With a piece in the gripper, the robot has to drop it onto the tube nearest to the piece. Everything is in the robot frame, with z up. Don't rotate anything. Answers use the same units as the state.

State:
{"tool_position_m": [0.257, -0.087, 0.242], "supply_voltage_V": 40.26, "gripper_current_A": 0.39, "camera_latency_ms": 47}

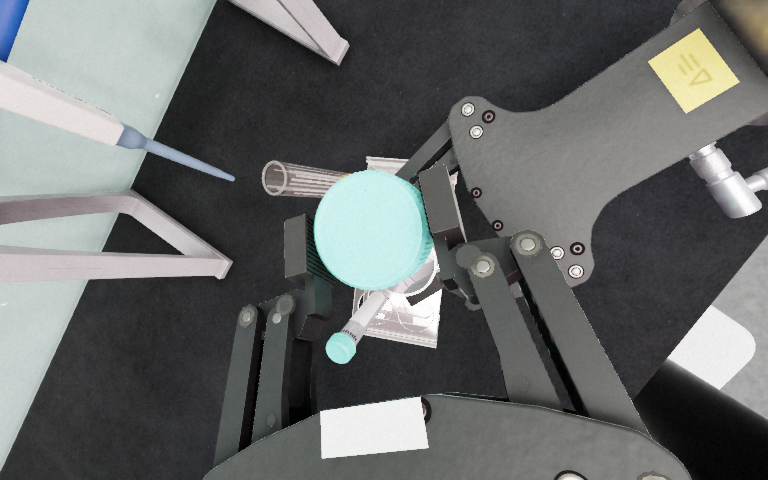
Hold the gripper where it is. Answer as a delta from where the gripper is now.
[0.000, 0.000, 0.000]
